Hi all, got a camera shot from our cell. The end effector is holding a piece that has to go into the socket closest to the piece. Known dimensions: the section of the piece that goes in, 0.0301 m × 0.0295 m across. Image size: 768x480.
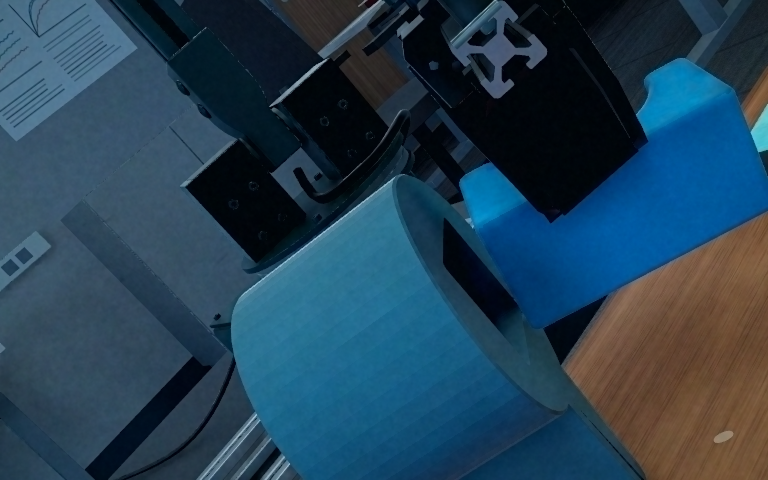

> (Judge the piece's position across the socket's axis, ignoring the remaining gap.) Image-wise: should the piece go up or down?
Down

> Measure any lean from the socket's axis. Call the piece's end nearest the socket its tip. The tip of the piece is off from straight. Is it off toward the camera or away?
toward

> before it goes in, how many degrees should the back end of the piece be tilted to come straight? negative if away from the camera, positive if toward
+7°

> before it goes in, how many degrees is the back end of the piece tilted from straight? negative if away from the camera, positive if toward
-7°

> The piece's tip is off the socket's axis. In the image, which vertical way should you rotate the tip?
Down
